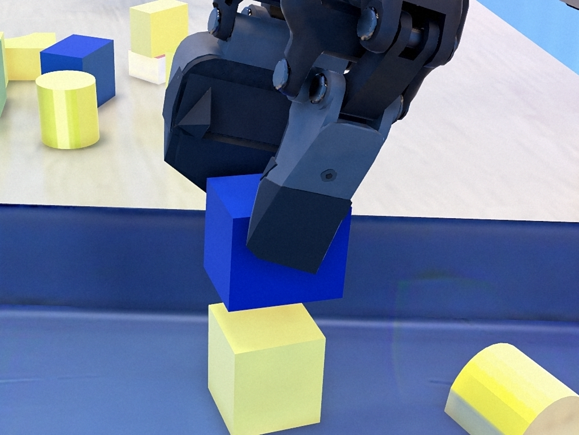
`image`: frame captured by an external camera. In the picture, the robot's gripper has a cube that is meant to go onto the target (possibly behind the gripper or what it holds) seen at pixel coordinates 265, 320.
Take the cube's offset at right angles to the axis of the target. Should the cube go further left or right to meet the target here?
left
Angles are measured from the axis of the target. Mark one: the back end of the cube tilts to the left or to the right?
right
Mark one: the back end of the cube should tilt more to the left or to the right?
left
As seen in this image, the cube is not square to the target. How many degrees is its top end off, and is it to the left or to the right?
1.6 degrees, to the right
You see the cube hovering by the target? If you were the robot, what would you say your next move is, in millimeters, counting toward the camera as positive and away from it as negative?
+6 mm
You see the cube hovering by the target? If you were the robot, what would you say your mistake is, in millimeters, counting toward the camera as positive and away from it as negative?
-6 mm
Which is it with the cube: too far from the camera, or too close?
Too far from the camera, 6 mm.
